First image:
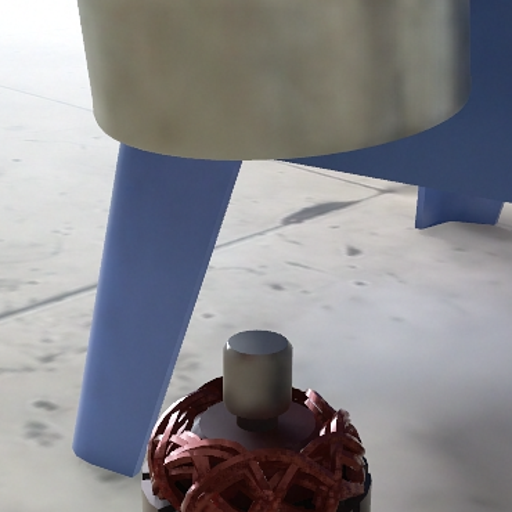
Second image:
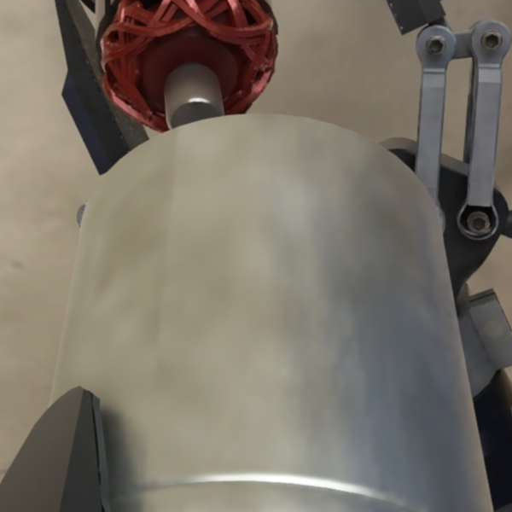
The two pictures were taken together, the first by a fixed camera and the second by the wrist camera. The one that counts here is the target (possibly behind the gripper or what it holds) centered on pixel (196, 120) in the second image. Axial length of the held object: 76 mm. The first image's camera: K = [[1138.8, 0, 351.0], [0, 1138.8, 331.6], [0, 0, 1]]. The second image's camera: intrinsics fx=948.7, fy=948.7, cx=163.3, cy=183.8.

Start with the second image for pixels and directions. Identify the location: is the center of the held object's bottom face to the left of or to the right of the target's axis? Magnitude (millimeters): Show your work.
Leading end at (257, 251), target at (196, 120)
Gap along the axis ≈ 39.2 mm
Pushed straight on, it lands at (233, 103)
Its miss has a component of 39.8 px to the right
Scale that way ≈ 5.09 px/mm
Offset = 39.8 / 5.09 = 7.8 mm
Final answer: 7.8 mm right

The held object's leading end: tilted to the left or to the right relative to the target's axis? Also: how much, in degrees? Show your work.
Leading end at (257, 251)
30 mm back along its center line: (257, 406)
If it were straight, that would be at (283, 405)
The difference has a component of 25.5 px to the left
At about 7.04 px/mm, that's 25.5 / 7.04 = 3.6 mm
Its tail end leans asin(3.6 / 30) = 7° that way, so its leading end points to the right
Final answer: 7° right

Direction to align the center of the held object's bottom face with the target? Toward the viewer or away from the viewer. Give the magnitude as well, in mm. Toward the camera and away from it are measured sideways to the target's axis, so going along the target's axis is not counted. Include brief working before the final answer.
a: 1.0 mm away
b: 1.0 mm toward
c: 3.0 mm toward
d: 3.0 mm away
The second image: leading end at (257, 251), target at (196, 120)
The first image: leading end at (283, 96), target at (258, 341)
Let g be the gap along the axis, d the offset away from the second image's camera, and s the offset to the right in the second image
s ≈ 7.8 mm
In the second image it looks 22.6 mm out along the axis: 0.64 g + 0.77 d - 0.03 s = 22.6
In the first image it looks 38.8 mm out along the axis: 0.91 g - 0.3 d + 0.28 s = 38.8
Solving: g = 39.3 mm, d = -3.0 mm
Final answer: d
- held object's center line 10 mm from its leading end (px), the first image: (278, 33)
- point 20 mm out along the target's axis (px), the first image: (258, 226)
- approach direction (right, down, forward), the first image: [-0.04, 0.91, 0.40]
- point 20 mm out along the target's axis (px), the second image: (203, 190)
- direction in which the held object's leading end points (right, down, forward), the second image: [0.07, -0.69, 0.72]
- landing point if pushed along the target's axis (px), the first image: (280, 324)

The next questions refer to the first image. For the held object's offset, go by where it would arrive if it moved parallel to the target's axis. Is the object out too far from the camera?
Yes

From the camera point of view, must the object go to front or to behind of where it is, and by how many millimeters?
To front, 7.5 mm
